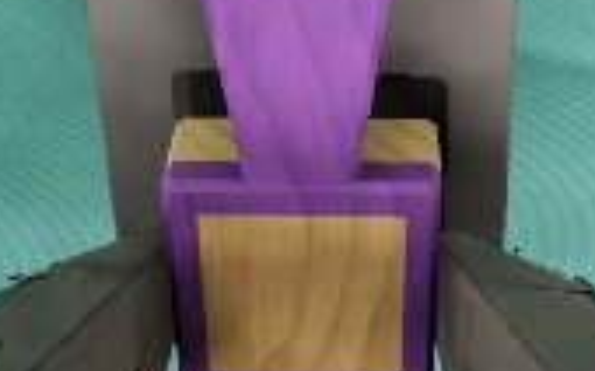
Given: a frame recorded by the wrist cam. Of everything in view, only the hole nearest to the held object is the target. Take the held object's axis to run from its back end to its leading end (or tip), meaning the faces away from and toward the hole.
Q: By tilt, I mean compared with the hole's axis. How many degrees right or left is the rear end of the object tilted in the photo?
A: 5° right.
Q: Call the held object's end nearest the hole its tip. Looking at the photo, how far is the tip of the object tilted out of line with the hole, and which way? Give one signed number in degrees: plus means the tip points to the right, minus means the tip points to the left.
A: -5°
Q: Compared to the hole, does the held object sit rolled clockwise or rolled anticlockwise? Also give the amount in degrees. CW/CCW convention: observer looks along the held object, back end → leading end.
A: Clockwise, 1°
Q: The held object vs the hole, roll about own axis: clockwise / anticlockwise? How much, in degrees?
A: Clockwise, 1°
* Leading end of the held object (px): [308, 221]
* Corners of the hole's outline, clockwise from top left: [169, 69], [448, 76], [443, 305], [191, 293]
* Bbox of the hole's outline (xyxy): [169, 69, 448, 305]
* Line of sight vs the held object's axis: 35°
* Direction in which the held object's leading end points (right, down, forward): [0.04, -0.54, 0.84]
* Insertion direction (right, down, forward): [0.12, -0.52, 0.85]
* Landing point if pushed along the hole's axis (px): [315, 192]
